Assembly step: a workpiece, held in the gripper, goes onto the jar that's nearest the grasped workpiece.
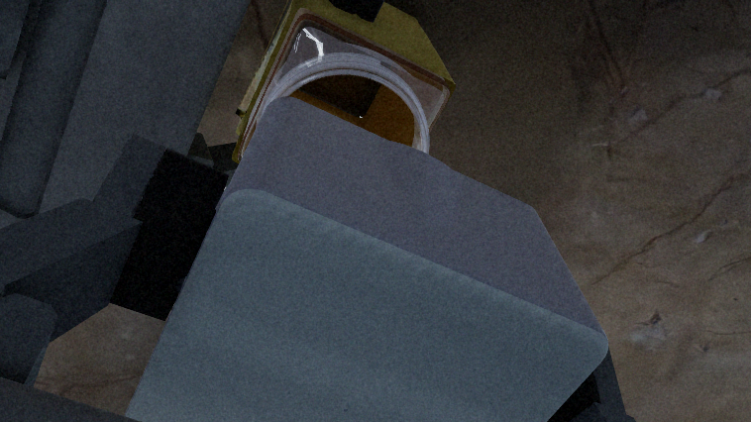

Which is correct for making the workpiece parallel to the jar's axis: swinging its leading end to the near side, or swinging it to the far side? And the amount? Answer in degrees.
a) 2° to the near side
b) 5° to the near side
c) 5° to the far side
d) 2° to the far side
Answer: c
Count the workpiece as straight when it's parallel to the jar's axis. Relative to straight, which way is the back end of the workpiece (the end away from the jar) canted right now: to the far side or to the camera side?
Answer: Far side
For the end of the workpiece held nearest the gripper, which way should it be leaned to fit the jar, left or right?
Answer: right
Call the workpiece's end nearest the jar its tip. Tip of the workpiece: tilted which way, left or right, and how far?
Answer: 3° to the right
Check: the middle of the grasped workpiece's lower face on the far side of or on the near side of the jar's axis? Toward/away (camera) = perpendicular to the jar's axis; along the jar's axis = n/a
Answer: Near side
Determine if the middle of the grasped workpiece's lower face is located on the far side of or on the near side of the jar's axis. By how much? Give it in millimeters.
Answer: 7.4 mm to the near side
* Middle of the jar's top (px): [344, 153]
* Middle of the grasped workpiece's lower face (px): [350, 265]
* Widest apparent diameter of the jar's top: 170 px
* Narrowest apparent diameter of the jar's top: 157 px
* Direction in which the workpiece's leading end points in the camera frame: [0.00, -0.52, 0.85]
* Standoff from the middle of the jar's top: 74.7 mm
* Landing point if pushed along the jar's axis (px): [342, 128]
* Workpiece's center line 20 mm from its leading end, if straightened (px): [354, 330]
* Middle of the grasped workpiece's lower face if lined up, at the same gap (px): [353, 298]
